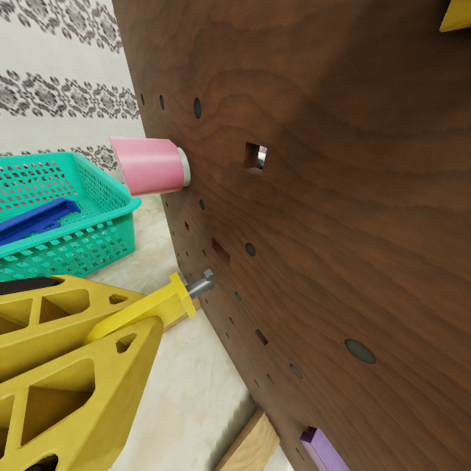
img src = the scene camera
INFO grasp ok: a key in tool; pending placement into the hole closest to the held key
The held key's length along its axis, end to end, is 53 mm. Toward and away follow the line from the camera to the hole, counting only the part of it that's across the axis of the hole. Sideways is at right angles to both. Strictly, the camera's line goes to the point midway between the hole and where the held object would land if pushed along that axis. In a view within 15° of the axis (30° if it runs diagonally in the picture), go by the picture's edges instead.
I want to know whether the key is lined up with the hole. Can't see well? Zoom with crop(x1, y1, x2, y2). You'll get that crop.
crop(130, 210, 260, 340)
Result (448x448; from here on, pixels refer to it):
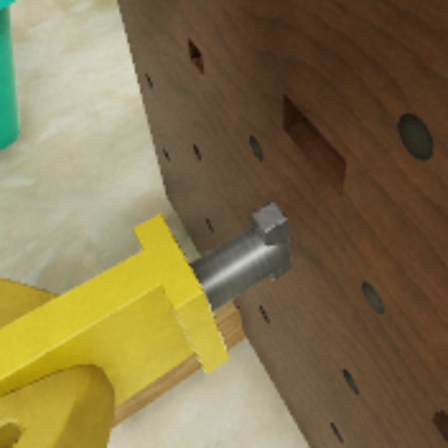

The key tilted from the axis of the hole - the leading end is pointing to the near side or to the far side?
Near side

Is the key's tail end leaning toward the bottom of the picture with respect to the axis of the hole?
Yes

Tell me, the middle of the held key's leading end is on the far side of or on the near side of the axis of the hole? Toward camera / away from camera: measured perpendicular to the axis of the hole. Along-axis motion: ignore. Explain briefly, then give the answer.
Leading end at [283, 236], hole at [312, 144]
Gap along the axis ≈ 9.3 mm
Pushed straight in, it lands at [330, 209]
Its miss has a component of 13.4 px to the far side
Scale that way ≈ 2.31 px/mm
Offset = 13.4 / 2.31 = 5.8 mm
Final answer: Far side
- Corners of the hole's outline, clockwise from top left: [284, 93], [347, 162], [342, 198], [283, 129]
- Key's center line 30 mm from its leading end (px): [89, 356]
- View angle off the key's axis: 77 deg
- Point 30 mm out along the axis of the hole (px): [124, 233]
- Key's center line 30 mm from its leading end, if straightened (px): [84, 350]
